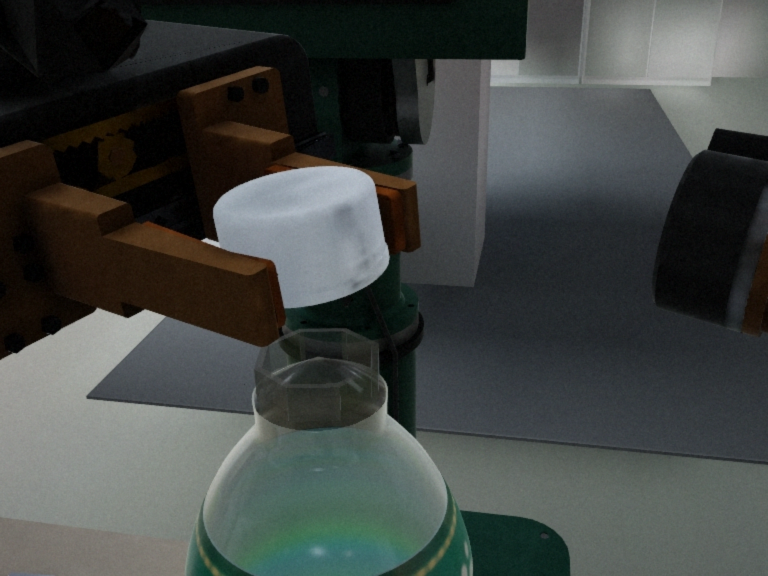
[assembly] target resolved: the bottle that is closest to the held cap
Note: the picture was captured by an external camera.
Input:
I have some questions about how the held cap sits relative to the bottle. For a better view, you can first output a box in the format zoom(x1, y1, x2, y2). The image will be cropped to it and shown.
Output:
zoom(180, 140, 490, 450)
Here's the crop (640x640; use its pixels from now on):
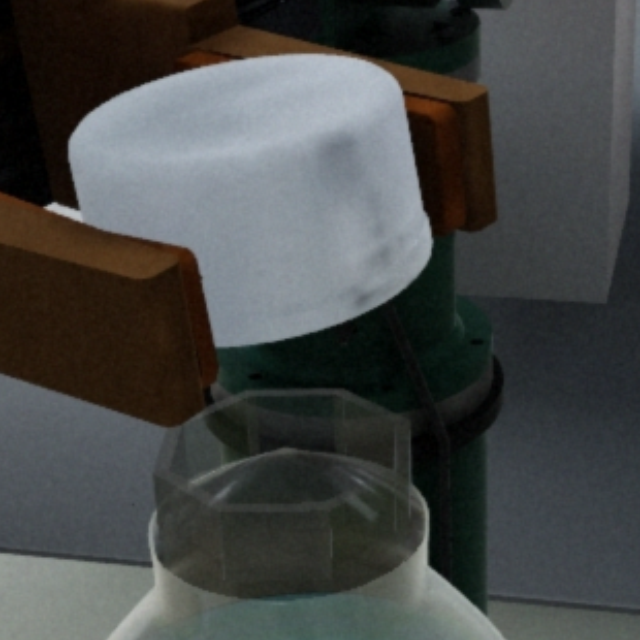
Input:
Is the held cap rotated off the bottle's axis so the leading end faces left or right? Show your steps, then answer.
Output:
Leading end at (266, 271)
10 mm back along its center line: (245, 168)
If it were straight, that would be at (260, 166)
The difference has a component of 14.3 px left
At about 11.45 px/mm, that's 14.3 / 11.45 = 1.2 mm
Its rear end leans asin(1.2 / 10) = 7° that way, so its leading end points right
Answer: Right
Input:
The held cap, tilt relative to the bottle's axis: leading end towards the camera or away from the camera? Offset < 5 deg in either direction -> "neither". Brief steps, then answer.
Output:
If it were straight, the held cap would be seen about 67° from end-on
It's seen about 67° from end-on
Its rear end leans 67 - 67 = 0°
Answer: neither
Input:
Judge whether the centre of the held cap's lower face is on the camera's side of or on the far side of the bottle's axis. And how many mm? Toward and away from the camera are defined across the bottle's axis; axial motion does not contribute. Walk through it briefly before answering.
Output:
Leading end at (266, 271), bottle at (285, 445)
Gap along the axis ≈ 17.2 mm
Pushed straight on, it lands at (276, 439)
Its miss has a component of 7.2 px away from the camera
Scale that way ≈ 5.12 px/mm
Offset = 7.2 / 5.12 = 1.4 mm
Answer: 1.4 mm to the far side
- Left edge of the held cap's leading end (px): (99, 300)
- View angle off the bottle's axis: 61 deg
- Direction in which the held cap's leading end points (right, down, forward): [0.14, 0.89, 0.43]
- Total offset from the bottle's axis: 1.6 mm
